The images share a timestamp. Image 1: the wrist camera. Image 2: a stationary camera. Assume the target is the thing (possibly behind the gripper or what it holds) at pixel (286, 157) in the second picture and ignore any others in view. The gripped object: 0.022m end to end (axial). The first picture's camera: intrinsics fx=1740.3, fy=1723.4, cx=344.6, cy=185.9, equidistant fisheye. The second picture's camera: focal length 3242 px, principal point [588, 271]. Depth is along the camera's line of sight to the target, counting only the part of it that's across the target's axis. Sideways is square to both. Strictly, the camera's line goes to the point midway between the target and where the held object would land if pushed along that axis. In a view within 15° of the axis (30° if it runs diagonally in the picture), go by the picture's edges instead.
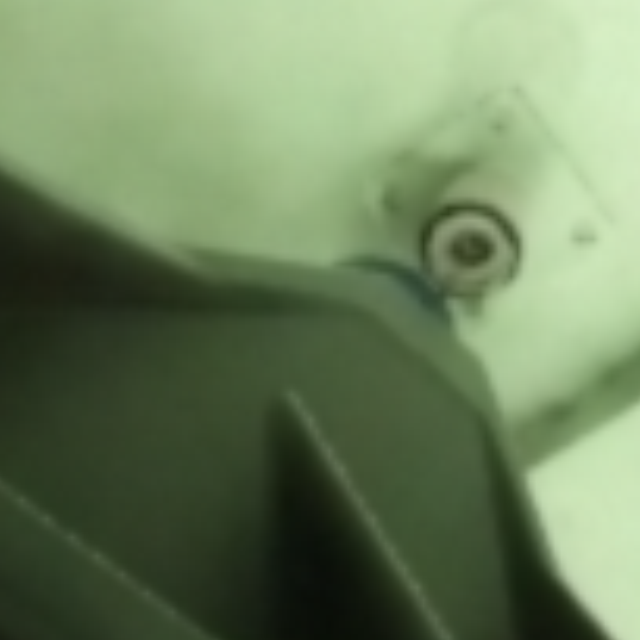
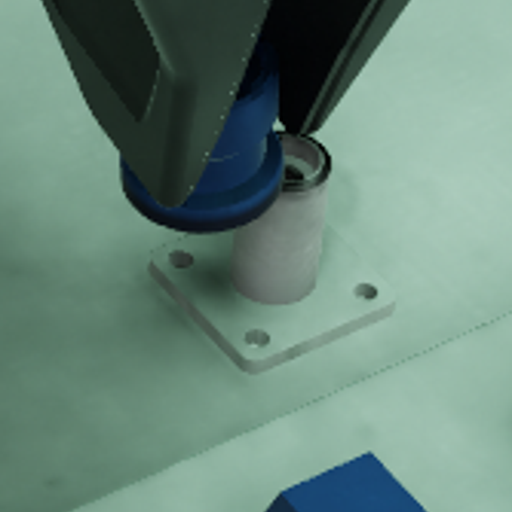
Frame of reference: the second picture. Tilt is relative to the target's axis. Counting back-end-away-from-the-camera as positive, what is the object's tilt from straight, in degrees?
-5 degrees
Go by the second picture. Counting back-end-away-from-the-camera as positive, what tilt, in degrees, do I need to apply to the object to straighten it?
5 degrees
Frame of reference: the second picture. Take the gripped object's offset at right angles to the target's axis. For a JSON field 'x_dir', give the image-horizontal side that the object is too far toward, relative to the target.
left
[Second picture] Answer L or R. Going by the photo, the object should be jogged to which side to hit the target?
R
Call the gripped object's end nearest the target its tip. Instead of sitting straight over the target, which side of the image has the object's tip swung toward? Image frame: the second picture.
Right
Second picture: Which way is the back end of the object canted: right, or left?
It's canted left.
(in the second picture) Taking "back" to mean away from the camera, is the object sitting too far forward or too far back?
too far forward
